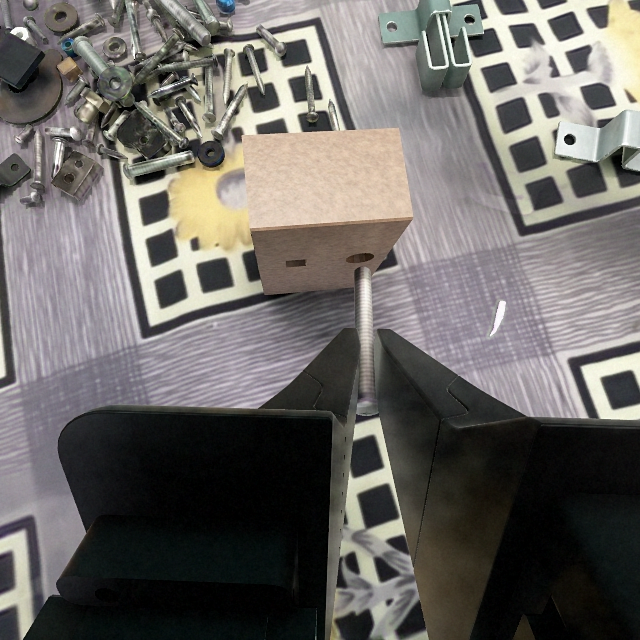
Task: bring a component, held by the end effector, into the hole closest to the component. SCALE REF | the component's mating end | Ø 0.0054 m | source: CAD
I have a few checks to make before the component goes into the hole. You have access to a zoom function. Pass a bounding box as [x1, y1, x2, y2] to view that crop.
[300, 250, 420, 370]
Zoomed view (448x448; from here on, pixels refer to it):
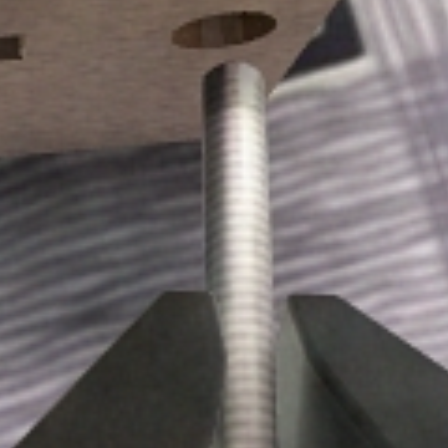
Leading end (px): x=232, y=76
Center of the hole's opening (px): x=223, y=31
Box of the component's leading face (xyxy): [200, 55, 263, 95]
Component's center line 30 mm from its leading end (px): x=241, y=377
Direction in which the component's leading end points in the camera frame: [0.03, -0.85, 0.53]
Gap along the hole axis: 4 mm
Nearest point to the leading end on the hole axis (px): x=229, y=76
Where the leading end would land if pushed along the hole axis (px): x=226, y=30
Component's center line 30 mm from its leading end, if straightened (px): x=278, y=413
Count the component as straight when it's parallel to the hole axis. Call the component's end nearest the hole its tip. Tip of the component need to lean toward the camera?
Yes
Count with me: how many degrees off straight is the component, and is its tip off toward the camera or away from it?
23 degrees, away from the camera.
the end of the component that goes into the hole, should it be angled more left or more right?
left
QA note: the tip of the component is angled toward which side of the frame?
Right
